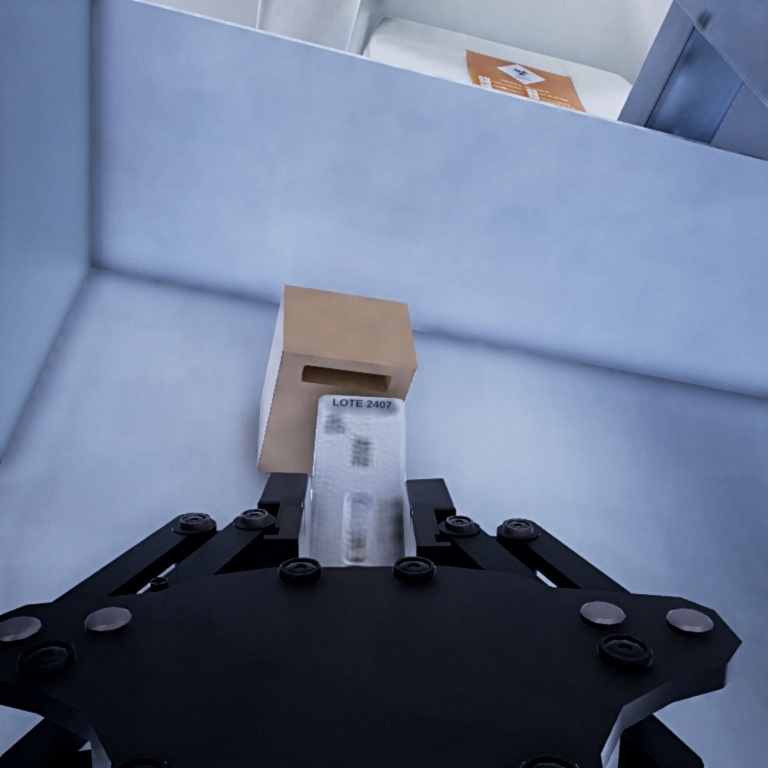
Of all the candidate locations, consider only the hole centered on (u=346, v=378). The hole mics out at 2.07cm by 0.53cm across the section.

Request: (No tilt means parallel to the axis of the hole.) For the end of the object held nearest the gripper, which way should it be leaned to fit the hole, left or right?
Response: right

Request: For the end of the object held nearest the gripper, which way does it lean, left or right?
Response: left

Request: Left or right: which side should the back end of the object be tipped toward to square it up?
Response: Right

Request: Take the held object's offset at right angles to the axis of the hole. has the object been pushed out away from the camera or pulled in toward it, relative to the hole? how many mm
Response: pushed out away from the camera, 5.9 mm

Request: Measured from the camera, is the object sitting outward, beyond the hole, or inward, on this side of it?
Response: Outward

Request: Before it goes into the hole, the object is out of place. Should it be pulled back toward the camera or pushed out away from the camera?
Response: Pulled back

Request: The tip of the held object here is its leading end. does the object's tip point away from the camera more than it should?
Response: no

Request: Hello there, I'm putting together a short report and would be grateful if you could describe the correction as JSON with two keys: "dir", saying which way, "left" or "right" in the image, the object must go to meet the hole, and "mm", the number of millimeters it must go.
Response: {"dir": "left", "mm": 3.2}

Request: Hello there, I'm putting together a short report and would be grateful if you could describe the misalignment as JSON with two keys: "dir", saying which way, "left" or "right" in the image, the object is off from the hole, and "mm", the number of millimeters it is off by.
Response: {"dir": "right", "mm": 3.2}

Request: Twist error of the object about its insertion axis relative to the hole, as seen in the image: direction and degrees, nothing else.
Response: counterclockwise 10°

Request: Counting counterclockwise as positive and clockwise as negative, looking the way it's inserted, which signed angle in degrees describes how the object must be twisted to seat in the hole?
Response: -10°

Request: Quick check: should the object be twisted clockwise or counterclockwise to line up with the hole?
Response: clockwise
